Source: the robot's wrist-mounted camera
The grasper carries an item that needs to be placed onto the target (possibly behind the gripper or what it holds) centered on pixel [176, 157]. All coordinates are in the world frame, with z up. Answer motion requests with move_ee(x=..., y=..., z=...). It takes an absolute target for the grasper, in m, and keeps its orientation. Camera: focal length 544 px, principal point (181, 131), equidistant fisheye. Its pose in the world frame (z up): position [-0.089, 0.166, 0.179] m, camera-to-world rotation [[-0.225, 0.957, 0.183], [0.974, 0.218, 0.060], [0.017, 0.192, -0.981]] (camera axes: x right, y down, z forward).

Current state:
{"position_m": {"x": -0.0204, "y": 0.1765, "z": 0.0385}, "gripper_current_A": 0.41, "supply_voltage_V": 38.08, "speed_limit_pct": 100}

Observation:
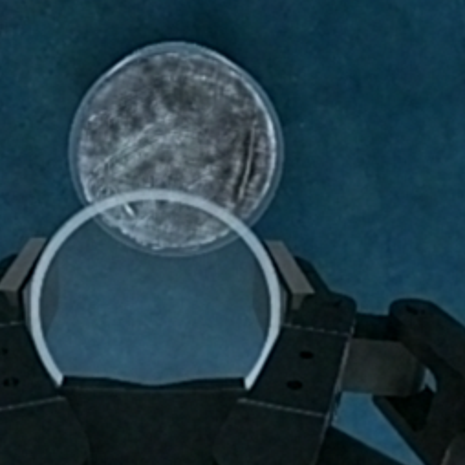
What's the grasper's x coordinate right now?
-0.0204
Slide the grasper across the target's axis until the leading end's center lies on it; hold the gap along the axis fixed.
move_ee(x=-0.0533, y=0.1745, z=0.0385)
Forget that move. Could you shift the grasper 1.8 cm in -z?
move_ee(x=-0.0204, y=0.1765, z=0.0205)
